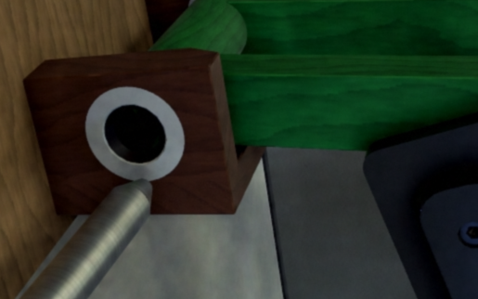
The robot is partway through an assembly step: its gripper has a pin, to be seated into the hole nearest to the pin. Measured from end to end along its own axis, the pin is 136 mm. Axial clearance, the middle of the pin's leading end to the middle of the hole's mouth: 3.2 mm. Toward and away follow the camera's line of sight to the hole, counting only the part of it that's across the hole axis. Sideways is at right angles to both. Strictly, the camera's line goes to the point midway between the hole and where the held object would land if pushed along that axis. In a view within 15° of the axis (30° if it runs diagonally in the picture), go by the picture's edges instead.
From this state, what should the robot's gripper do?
Swing the pin's rear end 2.7° right and 3.3° closer to the camera, pivoting on its leading end. Shift the pin 7.7 mm left and 6.6 mm closer to the camera. Then guide it straight in.
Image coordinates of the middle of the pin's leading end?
(144, 185)
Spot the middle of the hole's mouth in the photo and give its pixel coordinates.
(134, 134)
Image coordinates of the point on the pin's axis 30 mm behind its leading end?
(79, 267)
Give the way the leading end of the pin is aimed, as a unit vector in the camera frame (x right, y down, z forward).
[0.45, -0.44, 0.78]
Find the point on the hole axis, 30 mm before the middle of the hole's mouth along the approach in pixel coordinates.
(78, 207)
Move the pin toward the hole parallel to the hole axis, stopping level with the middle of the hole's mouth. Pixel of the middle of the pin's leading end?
(149, 178)
